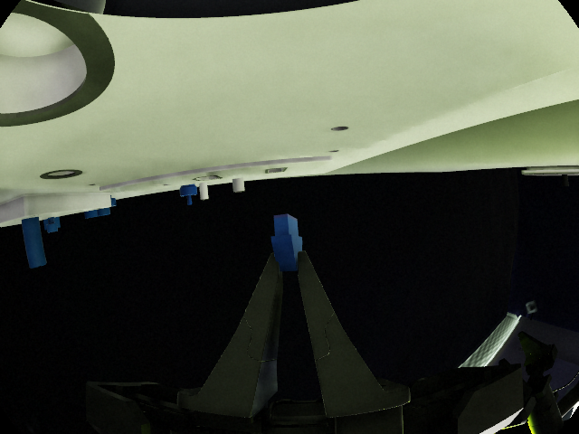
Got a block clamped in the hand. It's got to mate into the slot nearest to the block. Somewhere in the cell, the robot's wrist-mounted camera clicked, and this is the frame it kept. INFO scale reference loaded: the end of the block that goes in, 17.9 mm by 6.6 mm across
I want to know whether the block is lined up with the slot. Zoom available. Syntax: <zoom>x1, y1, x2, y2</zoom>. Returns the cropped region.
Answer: <zoom>210, 100, 400, 290</zoom>
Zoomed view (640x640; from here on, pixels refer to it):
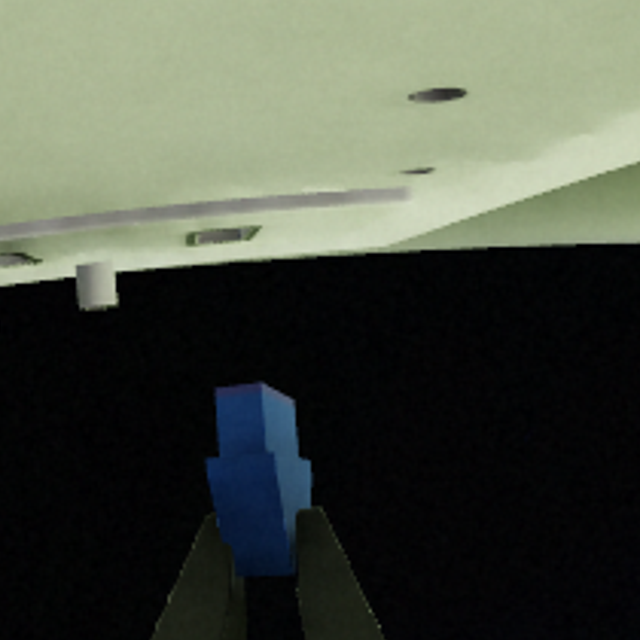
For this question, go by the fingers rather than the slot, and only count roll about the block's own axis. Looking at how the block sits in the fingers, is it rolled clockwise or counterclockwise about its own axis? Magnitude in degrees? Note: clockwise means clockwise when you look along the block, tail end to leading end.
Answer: counterclockwise, 12°
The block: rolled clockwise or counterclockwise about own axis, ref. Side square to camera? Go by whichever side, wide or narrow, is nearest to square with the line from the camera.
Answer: counterclockwise
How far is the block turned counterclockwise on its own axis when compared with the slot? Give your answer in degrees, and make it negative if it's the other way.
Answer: 21
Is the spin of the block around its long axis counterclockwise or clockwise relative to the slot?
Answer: counterclockwise
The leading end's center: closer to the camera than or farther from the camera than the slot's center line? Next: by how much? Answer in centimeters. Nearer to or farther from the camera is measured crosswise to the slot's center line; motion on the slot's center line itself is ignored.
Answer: Unclear from this view: somewhere between 3.0 cm closer and 0.9 cm closer. A closer look or another angle would help.
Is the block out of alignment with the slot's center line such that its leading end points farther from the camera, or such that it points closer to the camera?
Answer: farther
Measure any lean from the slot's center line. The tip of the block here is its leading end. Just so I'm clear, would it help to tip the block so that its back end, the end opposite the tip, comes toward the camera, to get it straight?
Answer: No
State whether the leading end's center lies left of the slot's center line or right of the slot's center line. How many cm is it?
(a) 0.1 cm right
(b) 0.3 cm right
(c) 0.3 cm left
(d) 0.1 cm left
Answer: b
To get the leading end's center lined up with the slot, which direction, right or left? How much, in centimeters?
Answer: left, 0.3 cm
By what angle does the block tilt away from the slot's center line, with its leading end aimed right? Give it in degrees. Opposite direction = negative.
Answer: 1
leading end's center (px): (256, 394)
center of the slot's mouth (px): (222, 237)
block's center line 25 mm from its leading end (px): (270, 568)
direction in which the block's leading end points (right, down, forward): [-0.08, -0.98, 0.16]
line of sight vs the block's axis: 81°
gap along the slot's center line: 2.4 cm
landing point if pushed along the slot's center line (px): (240, 227)
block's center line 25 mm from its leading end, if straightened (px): (273, 559)
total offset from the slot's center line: 1.2 cm
